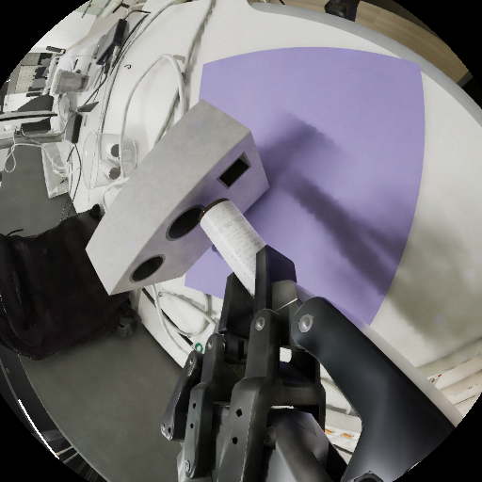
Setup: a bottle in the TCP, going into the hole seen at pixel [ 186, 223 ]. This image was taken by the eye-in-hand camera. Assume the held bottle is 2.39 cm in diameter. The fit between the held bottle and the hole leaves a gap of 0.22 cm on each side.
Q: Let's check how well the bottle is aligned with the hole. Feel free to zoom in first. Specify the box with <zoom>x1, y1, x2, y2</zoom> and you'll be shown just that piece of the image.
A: <zoom>110, 110, 300, 300</zoom>
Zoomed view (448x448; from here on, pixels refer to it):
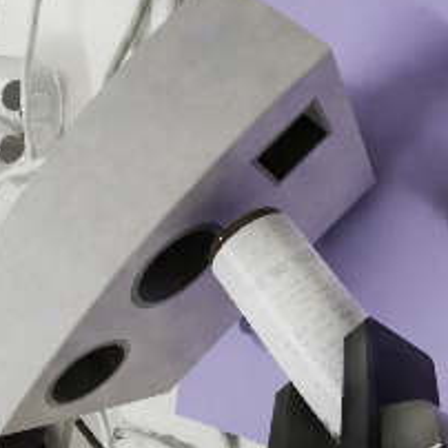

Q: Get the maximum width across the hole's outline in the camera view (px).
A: 101

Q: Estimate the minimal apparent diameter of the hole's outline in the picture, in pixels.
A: 42

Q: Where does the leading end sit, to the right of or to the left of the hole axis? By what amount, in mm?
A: 19 mm right

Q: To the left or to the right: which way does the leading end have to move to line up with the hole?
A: left

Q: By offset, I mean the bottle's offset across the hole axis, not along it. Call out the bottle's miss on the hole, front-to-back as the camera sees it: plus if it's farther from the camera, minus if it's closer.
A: -7 mm

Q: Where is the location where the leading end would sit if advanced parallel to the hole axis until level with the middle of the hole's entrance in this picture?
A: [223, 213]

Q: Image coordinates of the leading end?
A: [243, 235]

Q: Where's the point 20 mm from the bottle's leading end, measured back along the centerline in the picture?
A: [288, 294]

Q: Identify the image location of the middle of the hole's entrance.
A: [179, 267]

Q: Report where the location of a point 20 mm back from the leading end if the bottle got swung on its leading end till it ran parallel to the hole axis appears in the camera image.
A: [294, 289]

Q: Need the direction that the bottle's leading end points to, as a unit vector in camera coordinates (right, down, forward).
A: [-0.59, -0.77, 0.22]

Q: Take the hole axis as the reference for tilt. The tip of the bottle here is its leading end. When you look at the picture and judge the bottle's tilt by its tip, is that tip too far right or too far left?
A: The tip is too far right.

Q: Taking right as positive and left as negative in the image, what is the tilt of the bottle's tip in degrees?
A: 6°

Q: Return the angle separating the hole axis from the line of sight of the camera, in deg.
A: 65

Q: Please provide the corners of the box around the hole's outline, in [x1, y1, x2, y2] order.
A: [137, 229, 218, 302]
